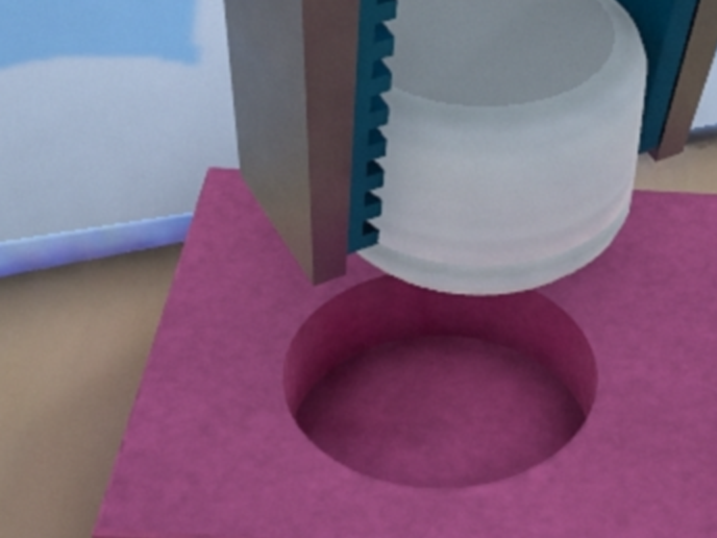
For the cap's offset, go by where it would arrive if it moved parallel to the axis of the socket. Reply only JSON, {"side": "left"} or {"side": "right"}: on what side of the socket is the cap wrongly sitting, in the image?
{"side": "right"}
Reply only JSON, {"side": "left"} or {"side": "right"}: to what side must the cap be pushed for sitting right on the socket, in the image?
{"side": "left"}
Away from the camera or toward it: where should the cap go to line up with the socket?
Toward it
